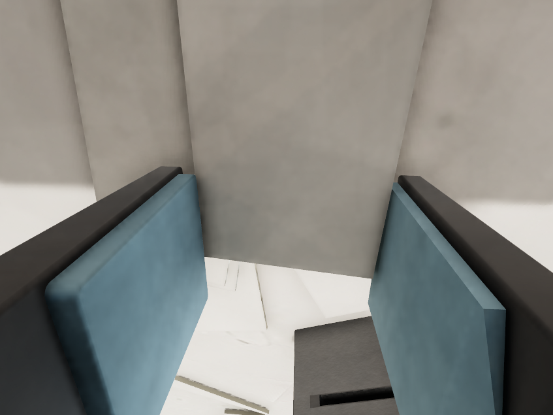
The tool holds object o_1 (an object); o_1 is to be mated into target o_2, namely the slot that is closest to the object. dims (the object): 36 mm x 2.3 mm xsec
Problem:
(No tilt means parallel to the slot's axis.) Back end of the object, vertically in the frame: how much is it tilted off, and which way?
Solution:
15°, up
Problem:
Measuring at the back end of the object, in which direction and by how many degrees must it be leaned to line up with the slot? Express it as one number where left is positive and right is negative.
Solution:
+24°
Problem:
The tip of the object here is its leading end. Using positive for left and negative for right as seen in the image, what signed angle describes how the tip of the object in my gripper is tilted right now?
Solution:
24°
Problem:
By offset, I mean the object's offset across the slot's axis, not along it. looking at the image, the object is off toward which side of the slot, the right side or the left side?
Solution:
the left side
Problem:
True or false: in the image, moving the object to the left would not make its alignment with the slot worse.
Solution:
False
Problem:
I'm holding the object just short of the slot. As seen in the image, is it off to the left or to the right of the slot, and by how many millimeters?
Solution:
To the left, 2 mm
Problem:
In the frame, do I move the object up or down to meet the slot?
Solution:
down
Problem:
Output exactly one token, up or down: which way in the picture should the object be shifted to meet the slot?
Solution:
down
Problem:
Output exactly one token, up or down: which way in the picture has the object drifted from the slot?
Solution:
up
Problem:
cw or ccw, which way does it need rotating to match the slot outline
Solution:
ccw
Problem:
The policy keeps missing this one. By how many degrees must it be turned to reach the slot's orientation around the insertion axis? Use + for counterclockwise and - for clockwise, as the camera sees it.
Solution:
5°
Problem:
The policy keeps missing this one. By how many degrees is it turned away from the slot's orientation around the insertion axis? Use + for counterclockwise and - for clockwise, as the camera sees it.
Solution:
-5°
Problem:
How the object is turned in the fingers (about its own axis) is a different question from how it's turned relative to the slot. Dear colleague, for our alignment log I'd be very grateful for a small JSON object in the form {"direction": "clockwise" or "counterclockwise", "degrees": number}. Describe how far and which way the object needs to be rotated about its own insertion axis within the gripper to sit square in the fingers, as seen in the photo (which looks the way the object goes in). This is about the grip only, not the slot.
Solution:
{"direction": "counterclockwise", "degrees": 7}
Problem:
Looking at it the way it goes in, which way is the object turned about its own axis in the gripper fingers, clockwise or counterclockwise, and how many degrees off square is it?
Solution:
7° clockwise
